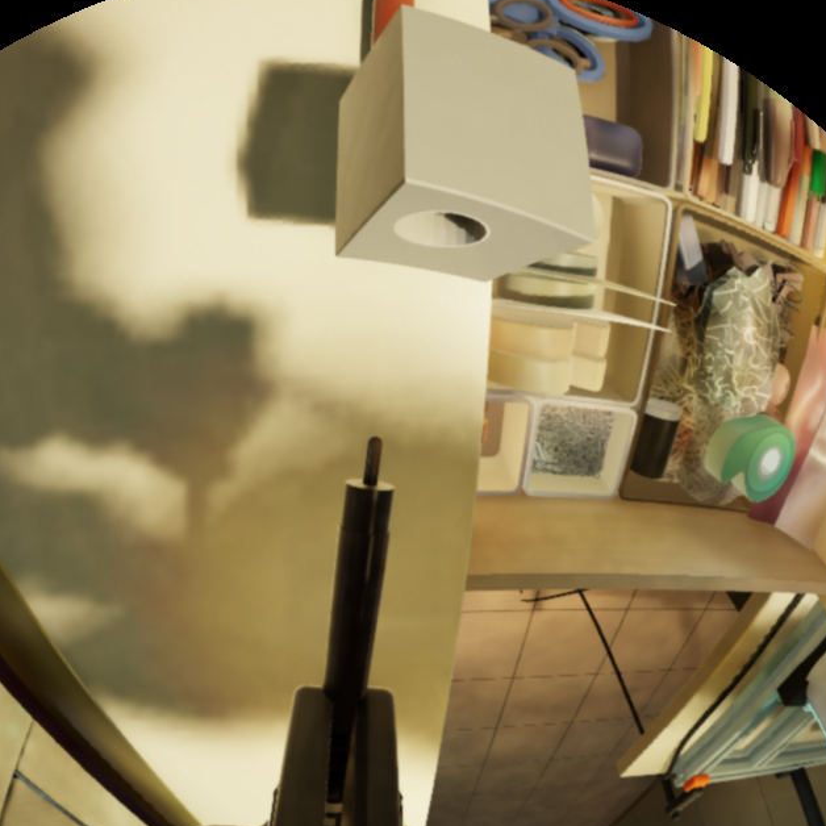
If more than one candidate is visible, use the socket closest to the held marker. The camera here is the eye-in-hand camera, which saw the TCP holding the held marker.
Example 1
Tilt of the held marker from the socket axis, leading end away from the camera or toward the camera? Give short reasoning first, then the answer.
If it were straight, the held marker would be seen about 89° from end-on
It's seen about 95° from end-on
Its rear end leans 95 - 89 = 6° away from the camera, so its leading end points toward the camera
Answer: toward

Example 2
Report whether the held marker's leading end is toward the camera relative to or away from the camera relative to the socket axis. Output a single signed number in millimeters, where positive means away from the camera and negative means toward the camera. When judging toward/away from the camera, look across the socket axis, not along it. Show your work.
Leading end at (376, 436), socket at (442, 230)
Gap along the axis ≈ 31.3 mm
Pushed straight in, it lands at (379, 214)
Its miss has a component of 14.2 px toward the camera
Scale that way ≈ 2.92 px/mm
Offset = 14.2 / 2.92 = 4.9 mm
Answer: -4.9
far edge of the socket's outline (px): (439, 245)
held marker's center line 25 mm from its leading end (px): (354, 611)
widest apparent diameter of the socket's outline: 89 px
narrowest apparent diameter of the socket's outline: 33 px
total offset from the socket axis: 9.5 mm
